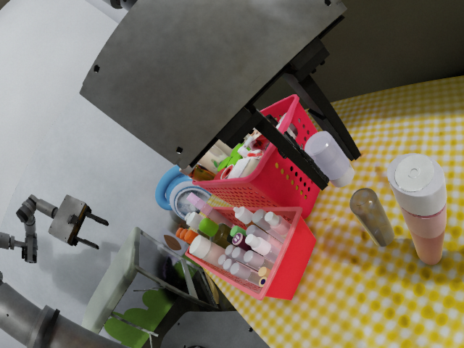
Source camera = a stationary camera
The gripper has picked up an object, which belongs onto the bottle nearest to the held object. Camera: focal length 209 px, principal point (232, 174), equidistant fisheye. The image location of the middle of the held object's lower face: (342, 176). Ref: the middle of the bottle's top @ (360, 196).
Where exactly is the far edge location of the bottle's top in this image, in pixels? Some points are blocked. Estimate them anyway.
(356, 191)
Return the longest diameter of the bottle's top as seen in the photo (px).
18 px
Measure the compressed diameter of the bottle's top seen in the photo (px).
14 px
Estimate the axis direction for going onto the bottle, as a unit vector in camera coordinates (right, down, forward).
[0.72, 0.59, 0.35]
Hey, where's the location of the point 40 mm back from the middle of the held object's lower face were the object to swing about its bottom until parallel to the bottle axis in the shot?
(319, 145)
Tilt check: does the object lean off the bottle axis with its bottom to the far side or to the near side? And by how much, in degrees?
far side, 2°
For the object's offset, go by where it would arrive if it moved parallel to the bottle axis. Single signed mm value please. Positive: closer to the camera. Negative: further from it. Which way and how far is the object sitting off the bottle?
-2
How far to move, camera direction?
2 mm toward the camera.
